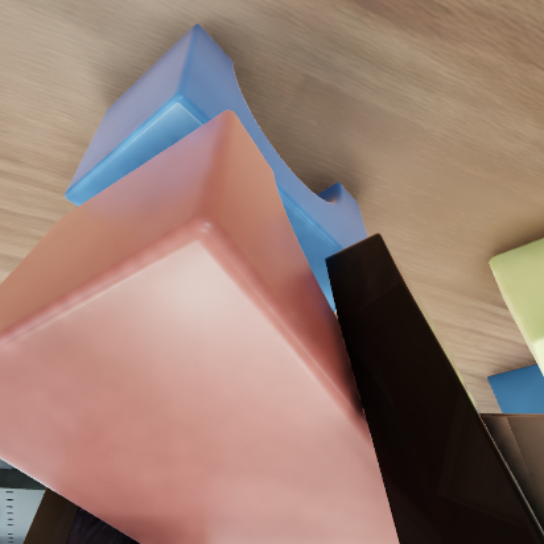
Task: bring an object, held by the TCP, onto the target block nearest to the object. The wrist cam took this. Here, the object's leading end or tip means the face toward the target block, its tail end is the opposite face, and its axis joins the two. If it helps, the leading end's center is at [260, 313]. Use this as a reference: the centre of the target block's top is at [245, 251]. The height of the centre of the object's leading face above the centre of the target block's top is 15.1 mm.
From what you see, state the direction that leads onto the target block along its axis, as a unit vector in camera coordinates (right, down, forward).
[-0.03, -0.71, 0.71]

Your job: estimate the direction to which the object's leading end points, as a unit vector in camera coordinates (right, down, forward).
[-0.02, -0.49, 0.87]

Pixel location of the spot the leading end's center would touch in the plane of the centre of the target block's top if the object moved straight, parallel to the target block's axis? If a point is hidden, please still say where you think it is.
[259, 244]

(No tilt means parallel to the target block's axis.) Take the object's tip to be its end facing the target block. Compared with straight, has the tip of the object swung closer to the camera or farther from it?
farther

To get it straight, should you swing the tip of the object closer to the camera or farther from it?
closer

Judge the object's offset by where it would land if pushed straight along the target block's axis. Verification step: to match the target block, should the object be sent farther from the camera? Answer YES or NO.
YES

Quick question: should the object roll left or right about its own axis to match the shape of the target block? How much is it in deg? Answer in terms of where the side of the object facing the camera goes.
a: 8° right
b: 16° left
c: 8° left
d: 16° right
c

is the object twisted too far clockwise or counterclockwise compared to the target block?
clockwise

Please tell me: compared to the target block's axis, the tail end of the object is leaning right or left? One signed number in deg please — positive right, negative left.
-1

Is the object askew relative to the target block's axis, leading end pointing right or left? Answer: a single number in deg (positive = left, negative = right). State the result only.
-1
